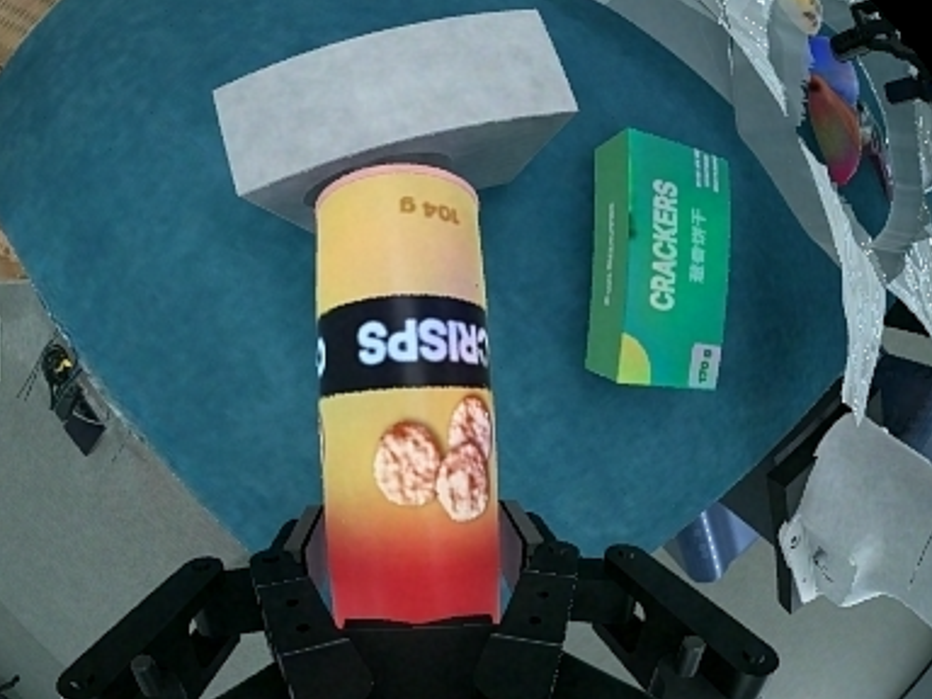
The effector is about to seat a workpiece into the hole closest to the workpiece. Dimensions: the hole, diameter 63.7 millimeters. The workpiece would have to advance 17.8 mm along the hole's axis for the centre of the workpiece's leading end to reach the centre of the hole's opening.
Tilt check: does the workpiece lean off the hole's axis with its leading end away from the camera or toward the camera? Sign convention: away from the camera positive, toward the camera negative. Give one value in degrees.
+19.8
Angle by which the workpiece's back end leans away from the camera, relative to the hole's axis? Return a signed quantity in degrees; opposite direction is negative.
-19.8
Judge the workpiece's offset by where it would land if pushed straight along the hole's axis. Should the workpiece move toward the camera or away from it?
away
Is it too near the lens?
Yes
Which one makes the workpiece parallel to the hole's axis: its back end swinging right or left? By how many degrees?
right, 11.8 degrees
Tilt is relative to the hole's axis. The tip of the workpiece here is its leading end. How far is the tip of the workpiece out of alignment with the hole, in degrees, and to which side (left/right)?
11.8 degrees, right
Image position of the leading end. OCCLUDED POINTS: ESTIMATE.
(396, 208)
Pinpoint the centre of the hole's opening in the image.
(377, 181)
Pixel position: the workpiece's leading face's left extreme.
(318, 218)
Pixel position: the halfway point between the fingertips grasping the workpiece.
(412, 530)
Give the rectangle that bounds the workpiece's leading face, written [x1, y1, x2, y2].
[315, 162, 477, 242]
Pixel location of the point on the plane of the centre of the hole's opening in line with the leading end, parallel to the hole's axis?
(384, 166)
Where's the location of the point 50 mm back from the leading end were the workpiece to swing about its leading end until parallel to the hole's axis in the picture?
(432, 334)
